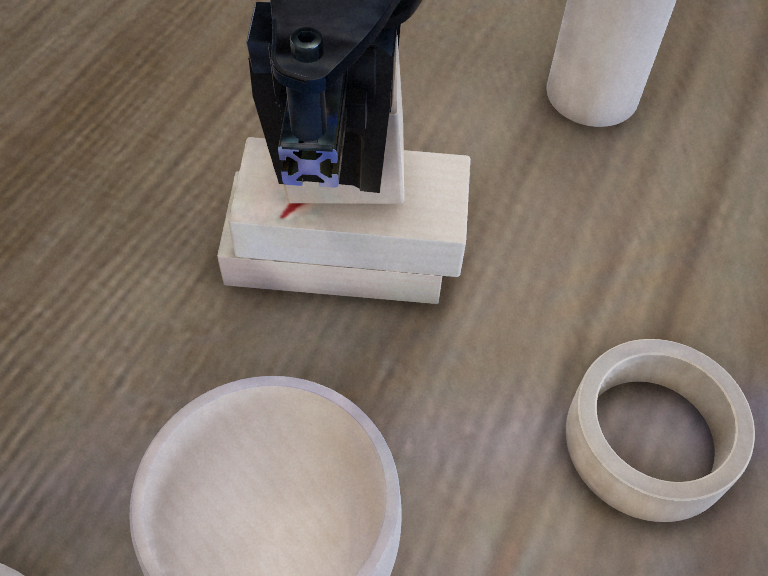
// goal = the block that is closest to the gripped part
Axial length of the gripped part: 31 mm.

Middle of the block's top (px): (352, 187)
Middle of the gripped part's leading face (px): (346, 161)
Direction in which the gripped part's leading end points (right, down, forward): [0.06, 0.55, 0.84]
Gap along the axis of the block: 0.0035 m
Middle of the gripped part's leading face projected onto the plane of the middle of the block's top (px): (346, 170)
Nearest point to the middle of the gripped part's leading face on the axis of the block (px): (352, 178)
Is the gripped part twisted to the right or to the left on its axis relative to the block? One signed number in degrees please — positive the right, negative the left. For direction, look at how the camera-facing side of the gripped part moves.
3
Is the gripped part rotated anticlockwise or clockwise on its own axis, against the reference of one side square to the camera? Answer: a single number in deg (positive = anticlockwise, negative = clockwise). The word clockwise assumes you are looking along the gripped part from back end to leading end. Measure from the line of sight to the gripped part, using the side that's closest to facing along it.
-10
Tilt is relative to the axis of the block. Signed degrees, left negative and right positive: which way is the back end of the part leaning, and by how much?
-5°
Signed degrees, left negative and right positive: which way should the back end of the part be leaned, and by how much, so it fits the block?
+5°
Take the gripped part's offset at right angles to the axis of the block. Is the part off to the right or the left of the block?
It's off to the left.
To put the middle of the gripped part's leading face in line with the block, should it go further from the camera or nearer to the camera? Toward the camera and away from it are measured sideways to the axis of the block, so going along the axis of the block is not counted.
Nearer
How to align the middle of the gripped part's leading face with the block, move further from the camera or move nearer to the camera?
Nearer
